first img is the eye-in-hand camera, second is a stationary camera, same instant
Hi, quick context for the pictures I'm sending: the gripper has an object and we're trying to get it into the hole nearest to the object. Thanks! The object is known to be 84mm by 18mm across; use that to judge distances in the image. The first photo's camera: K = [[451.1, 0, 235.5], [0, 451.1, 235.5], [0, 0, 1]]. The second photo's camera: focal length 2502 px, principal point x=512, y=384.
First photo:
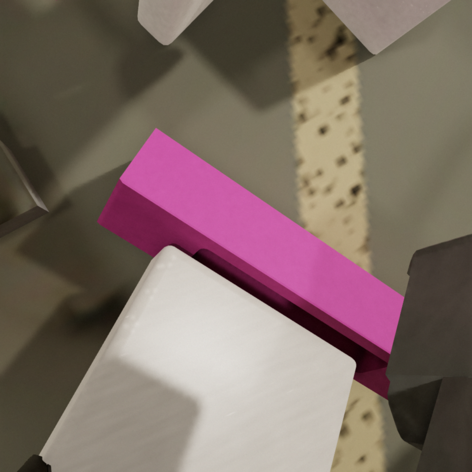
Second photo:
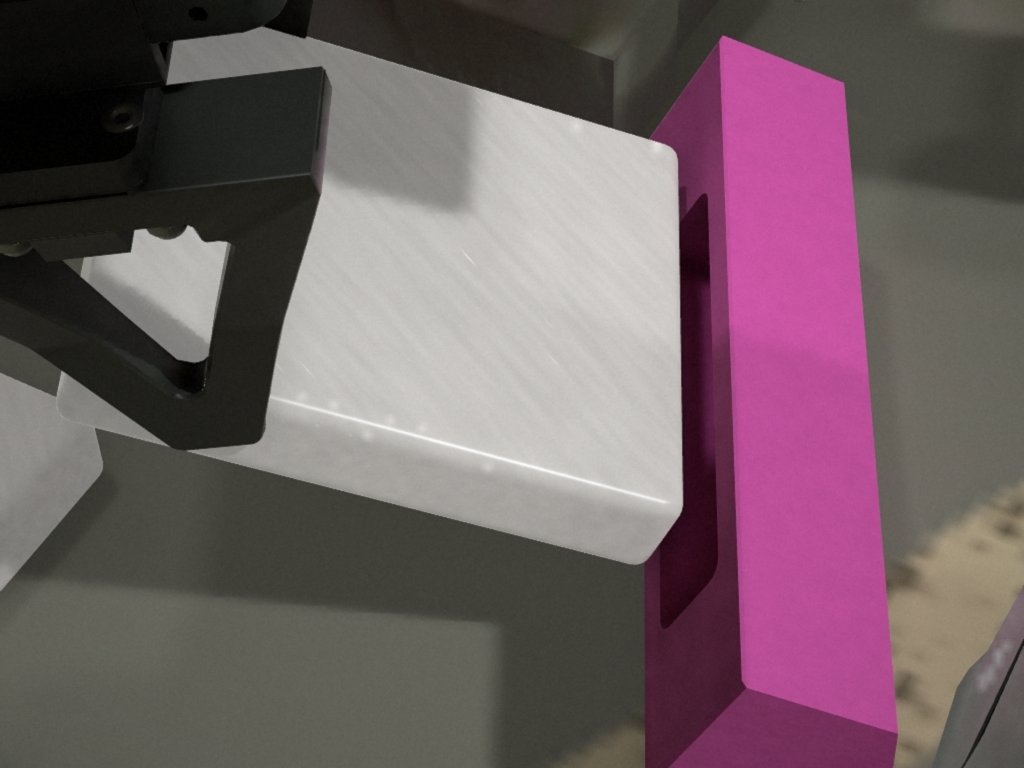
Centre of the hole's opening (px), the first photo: x=287, y=316
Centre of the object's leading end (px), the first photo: x=258, y=308
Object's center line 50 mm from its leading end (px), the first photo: x=203, y=447
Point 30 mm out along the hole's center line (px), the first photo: x=263, y=392
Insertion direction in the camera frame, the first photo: [0.33, -0.74, 0.58]
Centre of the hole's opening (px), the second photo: x=685, y=399
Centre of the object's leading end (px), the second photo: x=664, y=348
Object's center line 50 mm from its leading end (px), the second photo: x=388, y=271
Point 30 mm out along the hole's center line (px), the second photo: x=524, y=344
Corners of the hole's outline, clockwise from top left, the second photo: x=707, y=185, x=718, y=572, x=660, y=636, x=656, y=253
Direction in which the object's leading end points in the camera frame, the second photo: [0.93, 0.25, 0.25]
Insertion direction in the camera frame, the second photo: [0.90, 0.30, 0.30]
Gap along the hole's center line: 3.0 mm
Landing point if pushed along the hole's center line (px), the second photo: x=680, y=354
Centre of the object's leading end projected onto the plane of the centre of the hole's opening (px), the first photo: x=260, y=302
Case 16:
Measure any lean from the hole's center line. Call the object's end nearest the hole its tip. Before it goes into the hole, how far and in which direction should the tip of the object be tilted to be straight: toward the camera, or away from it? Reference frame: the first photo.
4° away from the camera
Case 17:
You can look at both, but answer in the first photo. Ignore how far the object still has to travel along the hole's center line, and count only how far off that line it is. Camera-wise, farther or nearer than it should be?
Nearer
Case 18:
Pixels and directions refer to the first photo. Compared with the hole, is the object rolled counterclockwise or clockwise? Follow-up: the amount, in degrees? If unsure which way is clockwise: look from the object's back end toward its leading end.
Clockwise, 1°
